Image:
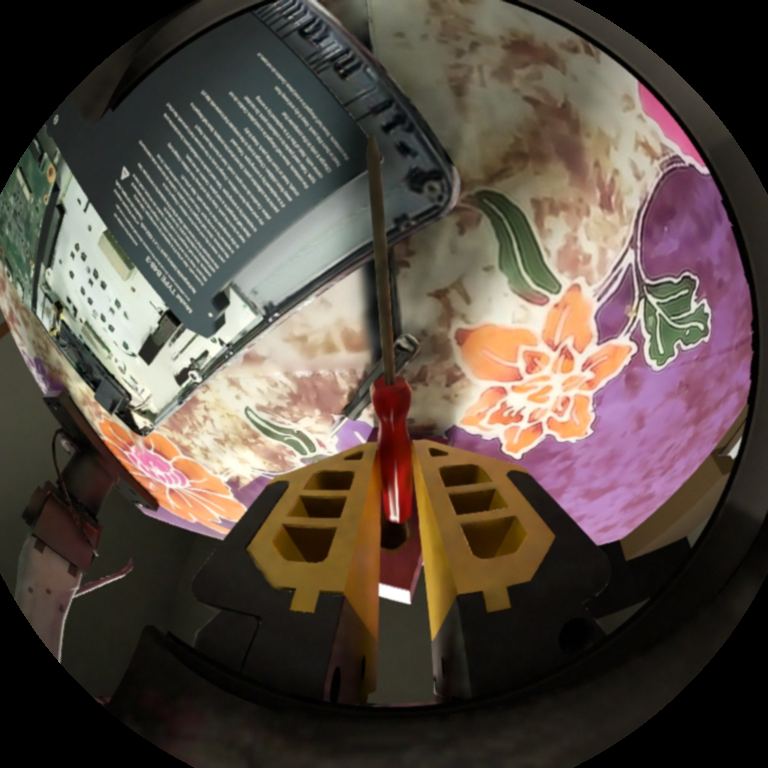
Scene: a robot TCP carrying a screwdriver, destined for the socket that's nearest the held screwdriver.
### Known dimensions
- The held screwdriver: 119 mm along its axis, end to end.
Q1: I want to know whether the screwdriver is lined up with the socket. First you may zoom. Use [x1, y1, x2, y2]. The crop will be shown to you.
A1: [300, 430, 450, 580]
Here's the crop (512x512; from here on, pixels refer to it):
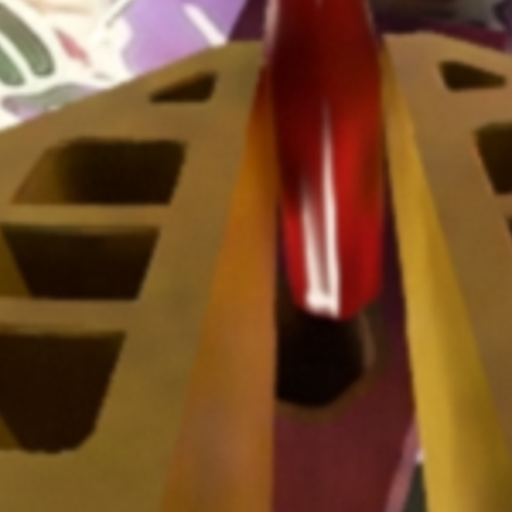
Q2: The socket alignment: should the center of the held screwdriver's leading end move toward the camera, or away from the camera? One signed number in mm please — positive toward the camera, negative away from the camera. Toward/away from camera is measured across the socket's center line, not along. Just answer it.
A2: +2.1
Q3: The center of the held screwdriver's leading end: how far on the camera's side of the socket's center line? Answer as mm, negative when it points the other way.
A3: -2.1
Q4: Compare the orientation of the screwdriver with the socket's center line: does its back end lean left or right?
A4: Right
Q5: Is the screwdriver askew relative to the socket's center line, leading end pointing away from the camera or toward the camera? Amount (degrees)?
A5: 9° toward
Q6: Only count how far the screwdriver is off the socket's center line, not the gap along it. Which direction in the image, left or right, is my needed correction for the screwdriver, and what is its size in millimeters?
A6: Left, 4.3 mm
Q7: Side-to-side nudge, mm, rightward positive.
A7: -4.3 mm
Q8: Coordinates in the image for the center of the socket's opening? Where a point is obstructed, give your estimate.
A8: x=305, y=344
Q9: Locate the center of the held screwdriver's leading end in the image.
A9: x=336, y=294
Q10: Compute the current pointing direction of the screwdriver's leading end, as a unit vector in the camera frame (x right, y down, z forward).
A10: [0.07, 0.87, 0.49]
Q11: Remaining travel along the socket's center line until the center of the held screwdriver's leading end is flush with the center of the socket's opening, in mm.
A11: 8.3 mm
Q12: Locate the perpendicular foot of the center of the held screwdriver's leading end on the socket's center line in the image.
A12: x=300, y=316
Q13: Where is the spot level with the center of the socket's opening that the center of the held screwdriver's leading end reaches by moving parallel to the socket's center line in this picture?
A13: x=339, y=323
